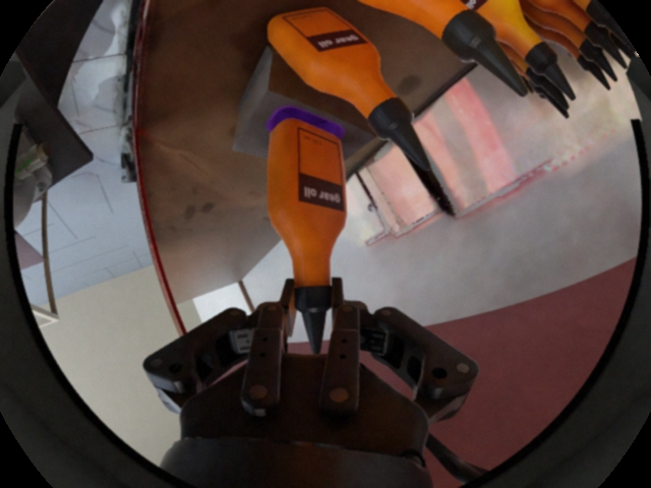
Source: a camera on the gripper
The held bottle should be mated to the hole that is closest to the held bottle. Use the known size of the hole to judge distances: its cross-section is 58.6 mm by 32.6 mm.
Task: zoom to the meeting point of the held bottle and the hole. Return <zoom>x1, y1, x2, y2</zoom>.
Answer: <zoom>190, 20, 550, 380</zoom>
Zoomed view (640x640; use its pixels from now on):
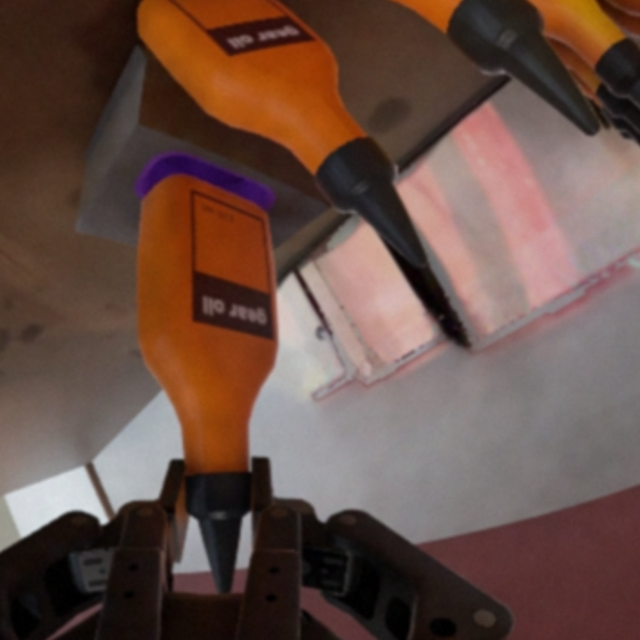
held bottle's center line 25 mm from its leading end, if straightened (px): (208, 249)
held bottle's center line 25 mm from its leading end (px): (207, 251)
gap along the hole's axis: 0.7 cm
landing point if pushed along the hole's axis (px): (206, 193)
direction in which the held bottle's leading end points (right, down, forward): [-0.06, -0.98, 0.21]
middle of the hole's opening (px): (206, 193)
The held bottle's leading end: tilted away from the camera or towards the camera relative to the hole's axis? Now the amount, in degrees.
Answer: 3° towards
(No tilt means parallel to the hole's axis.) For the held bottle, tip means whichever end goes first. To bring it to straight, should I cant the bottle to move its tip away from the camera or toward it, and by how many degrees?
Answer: Tip away from the camera, 3°
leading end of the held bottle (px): (206, 204)
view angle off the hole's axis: 48°
